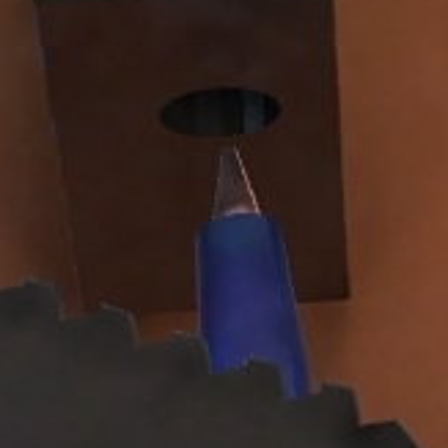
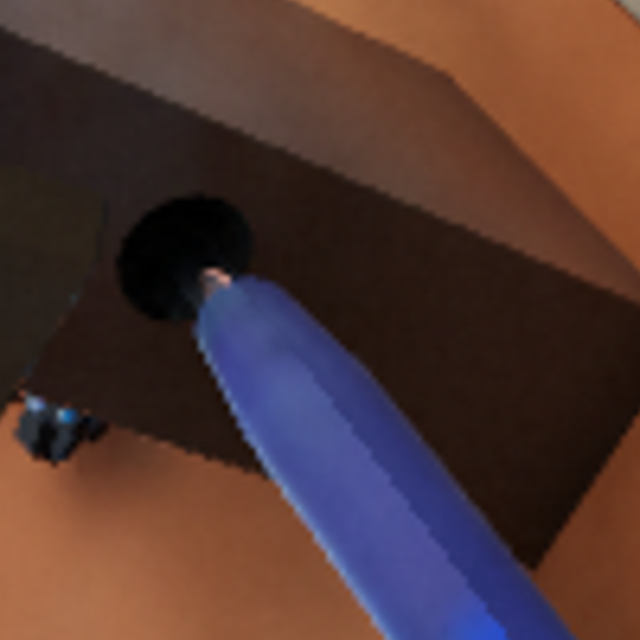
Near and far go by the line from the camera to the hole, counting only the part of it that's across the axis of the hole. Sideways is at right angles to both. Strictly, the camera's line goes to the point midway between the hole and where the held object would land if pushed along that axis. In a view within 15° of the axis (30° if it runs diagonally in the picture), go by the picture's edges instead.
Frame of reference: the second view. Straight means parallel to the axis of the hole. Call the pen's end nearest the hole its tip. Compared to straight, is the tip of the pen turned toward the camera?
No
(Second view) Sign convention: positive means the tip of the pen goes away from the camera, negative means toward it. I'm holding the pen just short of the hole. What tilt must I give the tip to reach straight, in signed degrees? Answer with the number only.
-6
